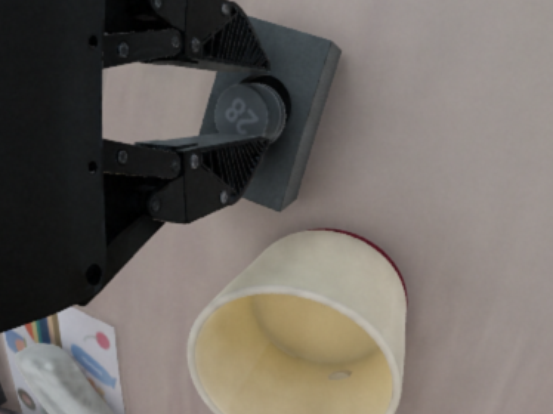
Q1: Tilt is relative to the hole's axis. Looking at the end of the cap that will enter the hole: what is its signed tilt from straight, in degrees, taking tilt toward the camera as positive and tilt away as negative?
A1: 9°
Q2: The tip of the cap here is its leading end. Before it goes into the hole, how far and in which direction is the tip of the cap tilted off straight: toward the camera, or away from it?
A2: 9° toward the camera
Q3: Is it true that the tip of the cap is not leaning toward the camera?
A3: No
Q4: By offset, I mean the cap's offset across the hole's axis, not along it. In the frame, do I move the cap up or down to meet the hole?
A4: up
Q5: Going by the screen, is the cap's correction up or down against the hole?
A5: The correction is up on the screen.
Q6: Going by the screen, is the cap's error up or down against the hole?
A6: The error is down on the screen.
